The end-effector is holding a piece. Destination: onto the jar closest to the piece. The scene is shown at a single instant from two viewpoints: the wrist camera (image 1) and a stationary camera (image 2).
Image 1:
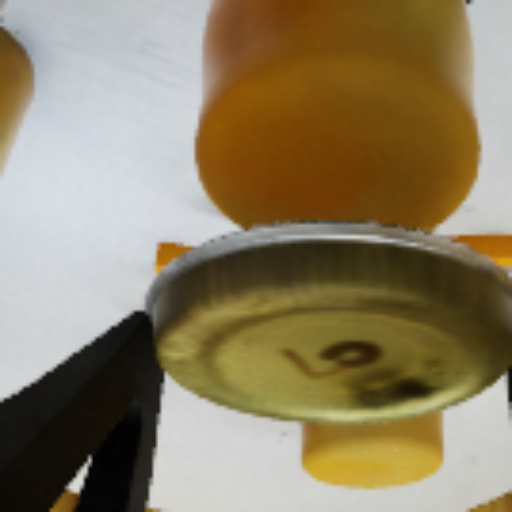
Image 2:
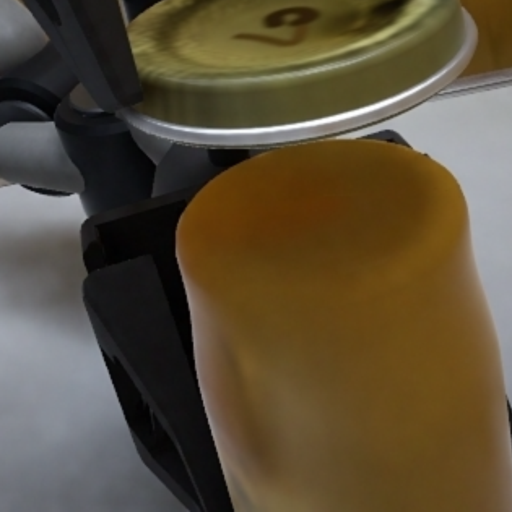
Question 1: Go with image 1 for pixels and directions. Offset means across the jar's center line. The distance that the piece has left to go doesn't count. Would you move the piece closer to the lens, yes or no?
Yes

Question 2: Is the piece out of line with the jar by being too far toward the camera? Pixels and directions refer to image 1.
No

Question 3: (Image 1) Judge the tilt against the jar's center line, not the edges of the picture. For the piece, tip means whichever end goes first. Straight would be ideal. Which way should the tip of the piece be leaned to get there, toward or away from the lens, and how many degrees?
Away from the lens, 4°

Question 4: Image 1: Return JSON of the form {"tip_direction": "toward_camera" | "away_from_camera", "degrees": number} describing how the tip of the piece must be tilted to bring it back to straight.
{"tip_direction": "away_from_camera", "degrees": 4}

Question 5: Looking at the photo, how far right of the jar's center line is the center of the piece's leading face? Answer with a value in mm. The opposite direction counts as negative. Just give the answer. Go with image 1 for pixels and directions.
-0.5

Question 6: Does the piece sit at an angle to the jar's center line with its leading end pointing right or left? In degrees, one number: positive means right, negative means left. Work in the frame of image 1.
1
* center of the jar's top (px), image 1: (337, 182)
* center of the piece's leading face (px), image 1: (334, 317)
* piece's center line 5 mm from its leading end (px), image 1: (334, 346)
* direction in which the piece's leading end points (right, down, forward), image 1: [0.00, -0.76, 0.65]
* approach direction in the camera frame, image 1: [-0.01, -0.71, 0.70]
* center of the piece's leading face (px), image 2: (287, 62)
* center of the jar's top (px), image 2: (311, 195)
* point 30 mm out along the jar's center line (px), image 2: (279, 38)
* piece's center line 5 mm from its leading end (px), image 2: (282, 34)
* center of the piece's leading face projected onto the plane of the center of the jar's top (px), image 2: (315, 200)
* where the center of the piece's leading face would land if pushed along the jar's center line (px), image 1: (334, 190)

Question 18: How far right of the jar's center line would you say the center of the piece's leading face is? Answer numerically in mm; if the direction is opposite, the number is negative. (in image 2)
0.6

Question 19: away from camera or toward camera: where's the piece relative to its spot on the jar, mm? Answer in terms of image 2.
toward camera, 2.2 mm

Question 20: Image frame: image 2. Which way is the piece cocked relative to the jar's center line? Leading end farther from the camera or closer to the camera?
farther

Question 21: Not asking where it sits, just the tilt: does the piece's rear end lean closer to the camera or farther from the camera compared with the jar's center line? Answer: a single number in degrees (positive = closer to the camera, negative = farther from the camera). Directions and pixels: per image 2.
4
